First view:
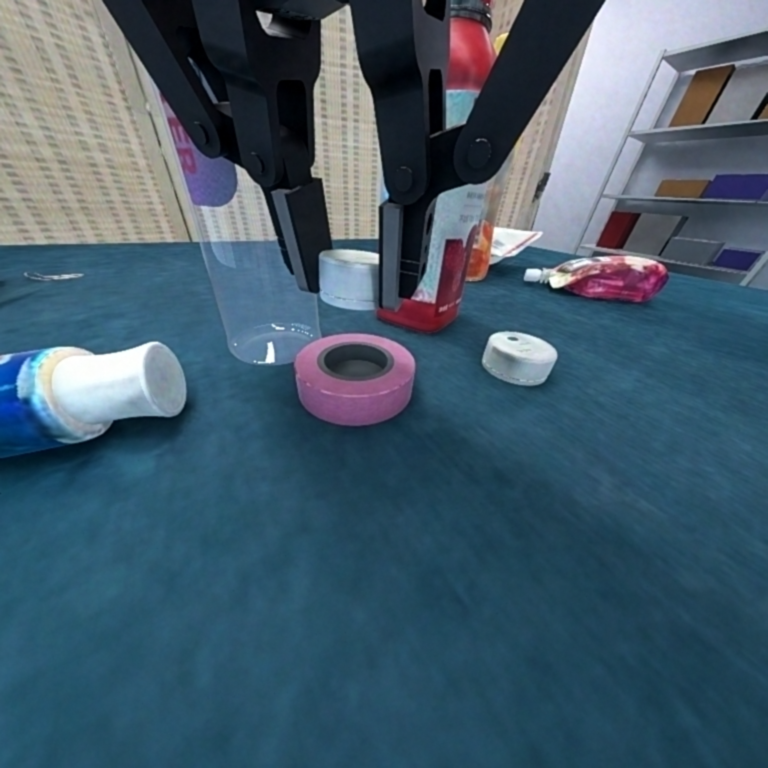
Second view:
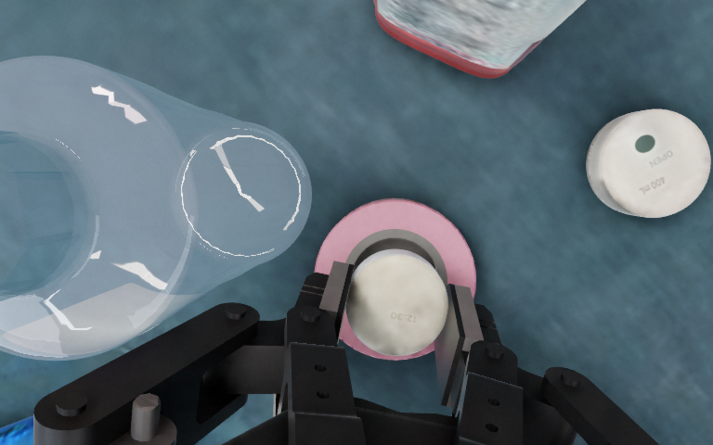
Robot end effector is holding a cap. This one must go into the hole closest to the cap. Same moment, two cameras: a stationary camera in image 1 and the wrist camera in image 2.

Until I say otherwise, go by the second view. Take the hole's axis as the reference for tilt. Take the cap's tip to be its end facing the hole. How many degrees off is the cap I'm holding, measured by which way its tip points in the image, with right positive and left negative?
-2°
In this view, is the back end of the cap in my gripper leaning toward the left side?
No
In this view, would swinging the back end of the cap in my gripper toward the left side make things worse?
No
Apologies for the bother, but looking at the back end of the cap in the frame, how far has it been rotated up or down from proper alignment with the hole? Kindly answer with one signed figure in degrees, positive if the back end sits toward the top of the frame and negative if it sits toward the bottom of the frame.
+2°
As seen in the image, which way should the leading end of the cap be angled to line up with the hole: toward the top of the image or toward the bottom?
top
